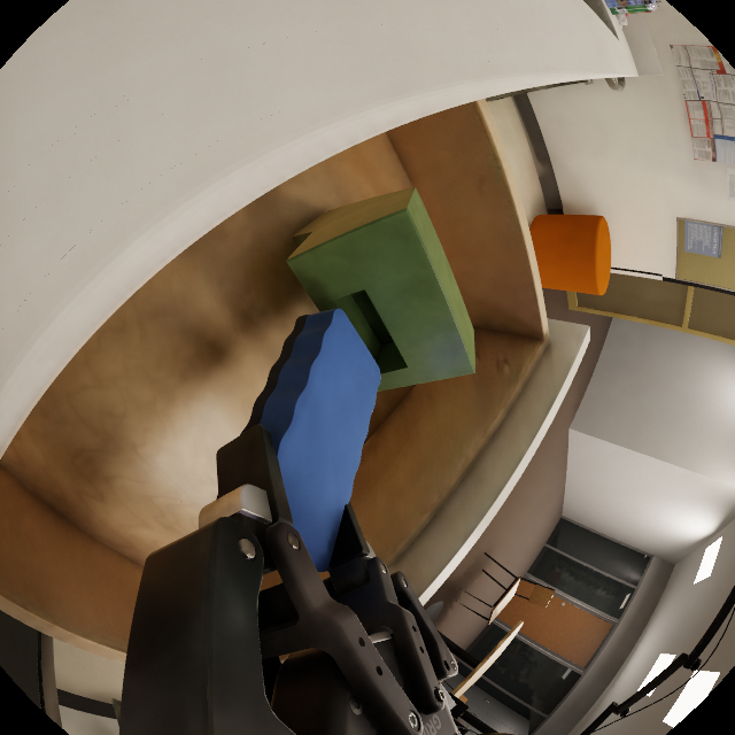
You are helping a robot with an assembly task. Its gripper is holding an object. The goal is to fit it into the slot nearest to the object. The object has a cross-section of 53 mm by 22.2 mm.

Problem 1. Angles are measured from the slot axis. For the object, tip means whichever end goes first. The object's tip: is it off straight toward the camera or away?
Toward, by 7°.
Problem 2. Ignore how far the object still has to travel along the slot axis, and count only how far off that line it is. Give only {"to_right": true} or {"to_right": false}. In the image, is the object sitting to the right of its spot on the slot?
{"to_right": false}
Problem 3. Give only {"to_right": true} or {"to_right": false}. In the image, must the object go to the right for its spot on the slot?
{"to_right": true}
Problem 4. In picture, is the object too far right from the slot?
No
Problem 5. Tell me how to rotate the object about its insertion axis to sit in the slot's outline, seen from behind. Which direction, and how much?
Counterclockwise, 4 degrees
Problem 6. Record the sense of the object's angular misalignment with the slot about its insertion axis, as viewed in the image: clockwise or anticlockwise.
clockwise
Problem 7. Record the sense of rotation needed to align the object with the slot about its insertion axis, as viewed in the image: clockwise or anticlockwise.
anticlockwise
